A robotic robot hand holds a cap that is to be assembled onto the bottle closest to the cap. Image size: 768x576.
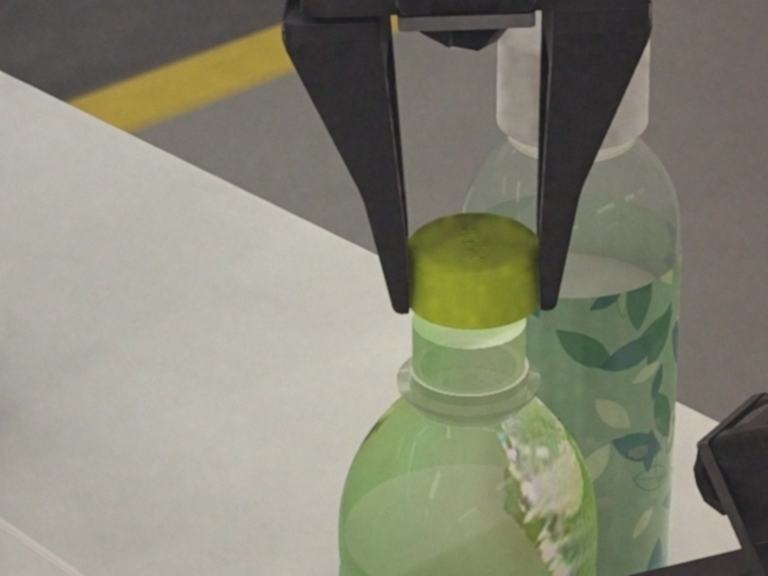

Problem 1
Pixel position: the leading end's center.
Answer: (473, 295)
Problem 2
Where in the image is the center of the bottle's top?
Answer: (468, 319)
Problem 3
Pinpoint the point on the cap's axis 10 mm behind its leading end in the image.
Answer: (473, 256)
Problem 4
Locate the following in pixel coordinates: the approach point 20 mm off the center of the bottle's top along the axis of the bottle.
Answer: (468, 241)
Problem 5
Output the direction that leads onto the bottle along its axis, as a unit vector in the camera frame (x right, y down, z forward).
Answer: [0.02, 0.87, 0.49]
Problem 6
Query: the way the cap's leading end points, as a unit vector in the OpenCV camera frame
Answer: [0.03, 0.87, 0.49]
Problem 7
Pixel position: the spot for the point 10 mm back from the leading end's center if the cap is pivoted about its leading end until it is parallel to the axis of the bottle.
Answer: (473, 256)
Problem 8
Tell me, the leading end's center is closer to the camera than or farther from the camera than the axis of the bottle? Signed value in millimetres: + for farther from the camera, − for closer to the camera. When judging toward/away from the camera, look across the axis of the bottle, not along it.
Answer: -2
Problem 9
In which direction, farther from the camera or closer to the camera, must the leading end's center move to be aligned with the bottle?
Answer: farther
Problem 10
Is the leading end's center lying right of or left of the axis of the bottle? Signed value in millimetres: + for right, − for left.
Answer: 1
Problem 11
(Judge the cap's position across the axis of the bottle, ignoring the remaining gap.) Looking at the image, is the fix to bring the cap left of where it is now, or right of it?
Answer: The fix is to bring it left.
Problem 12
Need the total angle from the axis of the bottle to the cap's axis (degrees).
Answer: 1 degree
